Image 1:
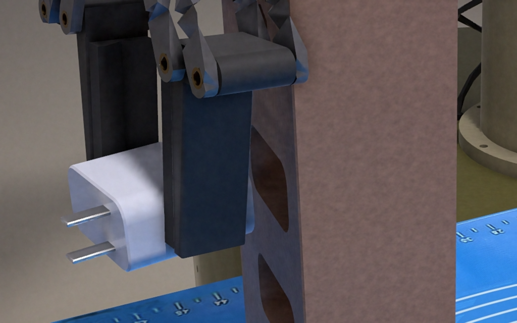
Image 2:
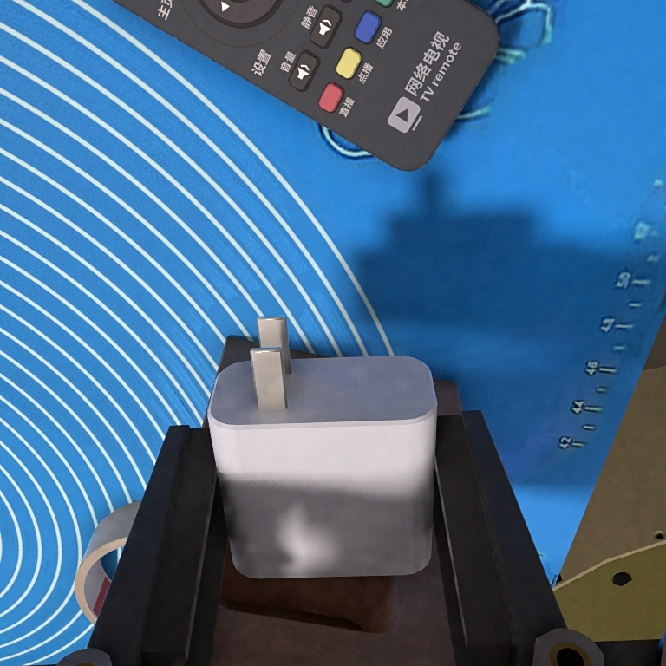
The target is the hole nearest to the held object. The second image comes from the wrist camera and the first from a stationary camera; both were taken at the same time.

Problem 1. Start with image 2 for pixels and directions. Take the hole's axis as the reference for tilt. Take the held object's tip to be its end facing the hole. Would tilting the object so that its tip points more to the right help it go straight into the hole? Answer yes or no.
no
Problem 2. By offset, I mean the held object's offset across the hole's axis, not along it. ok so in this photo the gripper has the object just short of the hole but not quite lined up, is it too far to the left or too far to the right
too far to the right
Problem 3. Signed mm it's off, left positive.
-2.4 mm
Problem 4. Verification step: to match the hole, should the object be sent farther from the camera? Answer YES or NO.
NO
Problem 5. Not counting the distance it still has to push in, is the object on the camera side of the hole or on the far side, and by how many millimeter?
On the far side, 0.7 mm.
